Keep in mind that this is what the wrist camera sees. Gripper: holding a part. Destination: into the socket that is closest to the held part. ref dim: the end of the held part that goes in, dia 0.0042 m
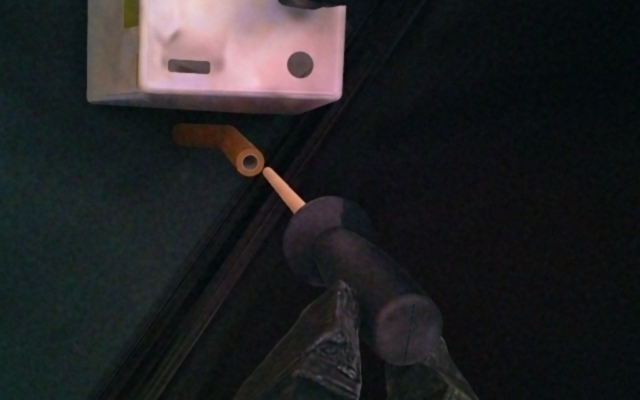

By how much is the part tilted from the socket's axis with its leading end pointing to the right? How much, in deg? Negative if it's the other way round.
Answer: 1
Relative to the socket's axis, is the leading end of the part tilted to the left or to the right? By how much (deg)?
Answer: 1° right
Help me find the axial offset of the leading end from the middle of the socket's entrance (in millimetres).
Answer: 10
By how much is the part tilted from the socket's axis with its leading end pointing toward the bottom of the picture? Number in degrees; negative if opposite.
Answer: 0
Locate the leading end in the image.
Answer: (267, 171)
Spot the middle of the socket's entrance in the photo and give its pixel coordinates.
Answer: (250, 162)
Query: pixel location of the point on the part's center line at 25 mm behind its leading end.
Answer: (282, 188)
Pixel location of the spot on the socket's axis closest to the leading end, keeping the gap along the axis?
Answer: (255, 168)
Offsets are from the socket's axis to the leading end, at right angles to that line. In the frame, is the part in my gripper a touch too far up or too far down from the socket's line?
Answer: down
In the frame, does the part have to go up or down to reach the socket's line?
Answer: It has to go up in the frame.
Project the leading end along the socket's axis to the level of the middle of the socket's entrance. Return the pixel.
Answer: (261, 165)
